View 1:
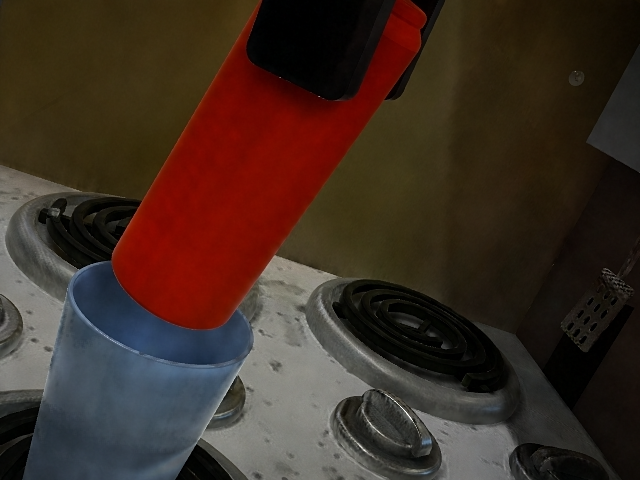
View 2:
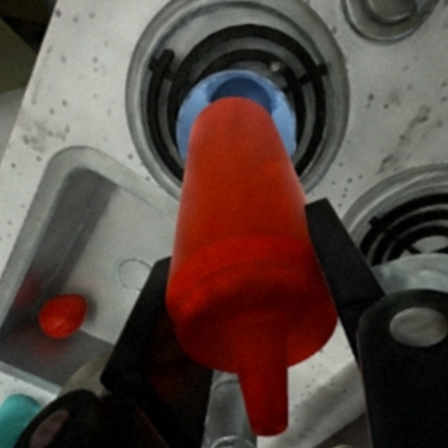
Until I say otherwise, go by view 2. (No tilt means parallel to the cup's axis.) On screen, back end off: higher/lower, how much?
Lower, 11°

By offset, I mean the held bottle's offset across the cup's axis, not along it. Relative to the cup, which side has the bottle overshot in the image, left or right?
Left

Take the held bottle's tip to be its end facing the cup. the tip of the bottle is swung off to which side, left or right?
left
